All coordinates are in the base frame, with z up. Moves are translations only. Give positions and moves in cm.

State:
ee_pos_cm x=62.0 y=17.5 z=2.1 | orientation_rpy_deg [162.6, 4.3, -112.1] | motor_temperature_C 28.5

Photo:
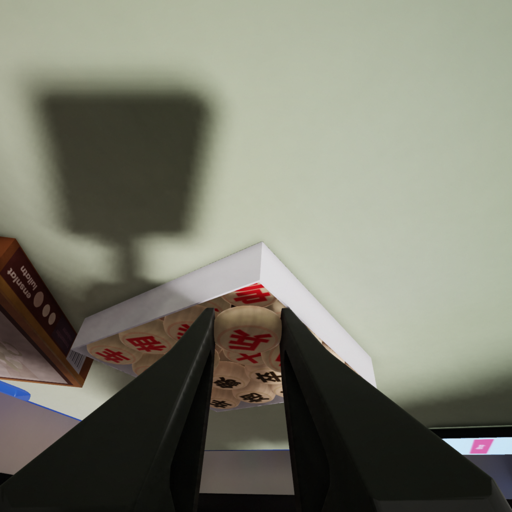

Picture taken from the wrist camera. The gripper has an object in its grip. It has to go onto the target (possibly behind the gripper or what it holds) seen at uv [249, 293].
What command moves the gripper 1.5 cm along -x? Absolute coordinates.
x=60.5 y=17.5 z=2.1
